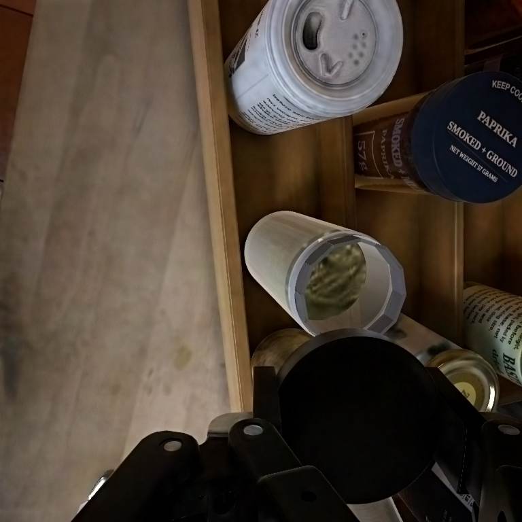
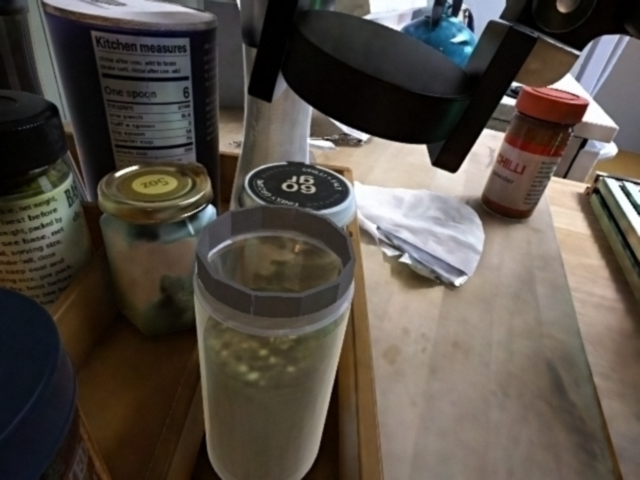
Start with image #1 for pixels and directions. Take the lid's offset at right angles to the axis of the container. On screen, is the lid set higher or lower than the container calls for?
lower
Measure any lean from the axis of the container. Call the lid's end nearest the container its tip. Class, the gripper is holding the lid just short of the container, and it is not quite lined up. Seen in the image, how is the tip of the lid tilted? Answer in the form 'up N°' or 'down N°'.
down 8°
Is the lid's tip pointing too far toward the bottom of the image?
Yes
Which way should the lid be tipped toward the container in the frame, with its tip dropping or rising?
rising
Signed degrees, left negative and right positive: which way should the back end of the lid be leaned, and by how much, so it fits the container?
+11°
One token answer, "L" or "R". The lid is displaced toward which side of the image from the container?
L
